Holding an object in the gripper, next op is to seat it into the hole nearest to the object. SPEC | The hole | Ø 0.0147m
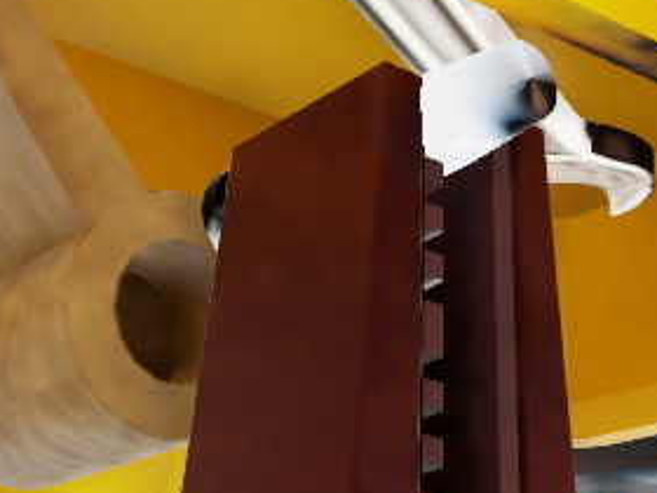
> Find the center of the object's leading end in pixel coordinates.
x=243, y=217
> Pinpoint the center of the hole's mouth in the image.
x=180, y=310
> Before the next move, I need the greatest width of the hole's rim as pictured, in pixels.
149 px
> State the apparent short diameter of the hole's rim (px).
126 px
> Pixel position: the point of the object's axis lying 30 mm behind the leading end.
x=453, y=114
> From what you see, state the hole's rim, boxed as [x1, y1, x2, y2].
[113, 237, 244, 386]
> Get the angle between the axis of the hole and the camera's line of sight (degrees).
32 deg
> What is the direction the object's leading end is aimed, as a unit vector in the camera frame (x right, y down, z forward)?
[-0.63, 0.39, 0.67]
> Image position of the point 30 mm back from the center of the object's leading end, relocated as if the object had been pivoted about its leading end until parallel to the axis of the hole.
x=437, y=117
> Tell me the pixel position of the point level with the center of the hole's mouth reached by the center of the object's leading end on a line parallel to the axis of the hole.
x=183, y=248
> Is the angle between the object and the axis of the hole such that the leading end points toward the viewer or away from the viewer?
Toward
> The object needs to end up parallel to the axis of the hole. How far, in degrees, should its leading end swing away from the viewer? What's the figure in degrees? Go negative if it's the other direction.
4
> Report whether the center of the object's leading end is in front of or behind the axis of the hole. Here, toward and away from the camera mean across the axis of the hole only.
Behind
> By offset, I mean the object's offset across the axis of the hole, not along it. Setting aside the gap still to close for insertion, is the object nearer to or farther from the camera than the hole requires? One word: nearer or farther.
farther
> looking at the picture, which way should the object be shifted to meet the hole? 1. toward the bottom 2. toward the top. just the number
1
